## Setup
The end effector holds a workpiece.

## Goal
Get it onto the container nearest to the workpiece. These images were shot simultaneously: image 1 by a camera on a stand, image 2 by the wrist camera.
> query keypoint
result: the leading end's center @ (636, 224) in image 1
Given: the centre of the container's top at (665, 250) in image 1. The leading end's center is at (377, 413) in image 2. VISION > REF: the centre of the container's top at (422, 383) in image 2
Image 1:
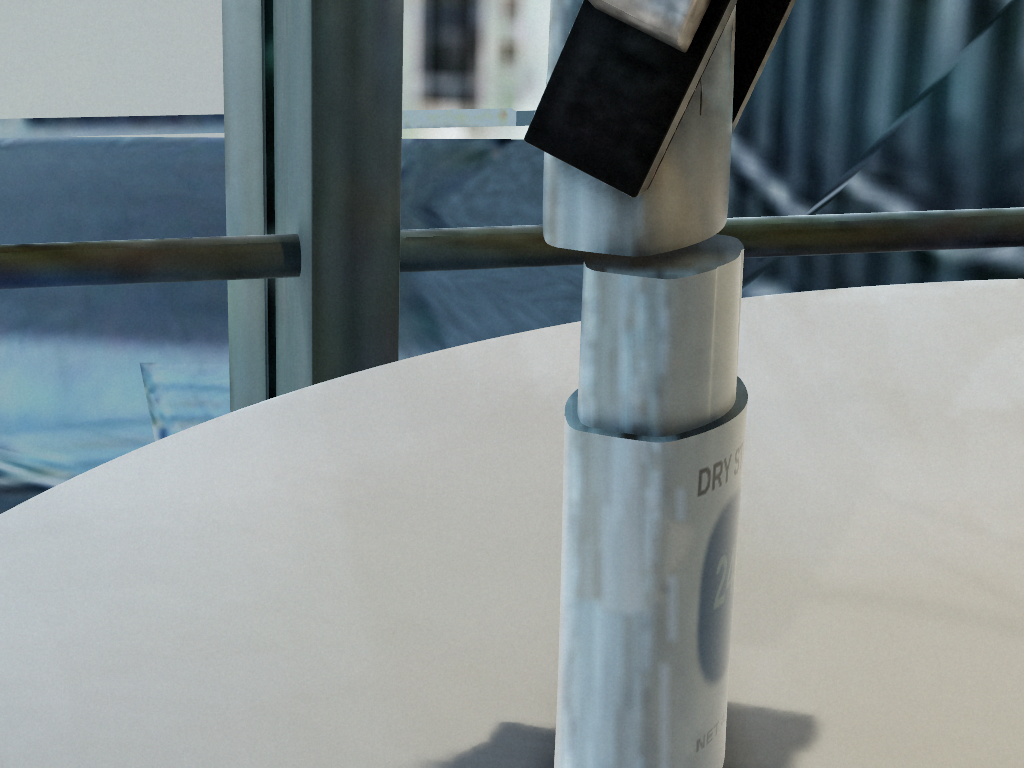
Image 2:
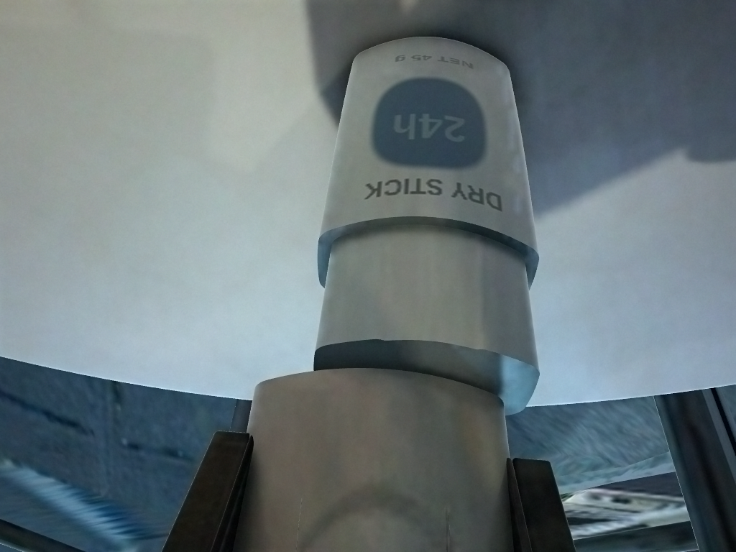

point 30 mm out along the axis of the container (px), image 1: (674, 75)
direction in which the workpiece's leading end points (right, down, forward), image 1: [-0.02, 0.95, 0.32]
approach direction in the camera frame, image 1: [-0.02, 0.95, 0.30]
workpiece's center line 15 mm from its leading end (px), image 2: (373, 491)
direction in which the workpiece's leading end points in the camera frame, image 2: [0.06, -0.74, 0.67]
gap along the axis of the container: 2.3 mm
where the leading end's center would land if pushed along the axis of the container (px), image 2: (378, 402)
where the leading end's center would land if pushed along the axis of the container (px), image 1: (636, 236)

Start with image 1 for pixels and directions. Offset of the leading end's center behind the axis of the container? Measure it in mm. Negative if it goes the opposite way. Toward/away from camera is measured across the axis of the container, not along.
9.6

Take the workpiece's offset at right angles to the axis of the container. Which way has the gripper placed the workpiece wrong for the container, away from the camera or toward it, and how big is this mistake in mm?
Away from the camera, 9.6 mm.

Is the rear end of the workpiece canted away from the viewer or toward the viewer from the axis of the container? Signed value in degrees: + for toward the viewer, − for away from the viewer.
1.2

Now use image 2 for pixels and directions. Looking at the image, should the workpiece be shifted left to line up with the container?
No

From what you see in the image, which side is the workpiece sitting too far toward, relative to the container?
The left
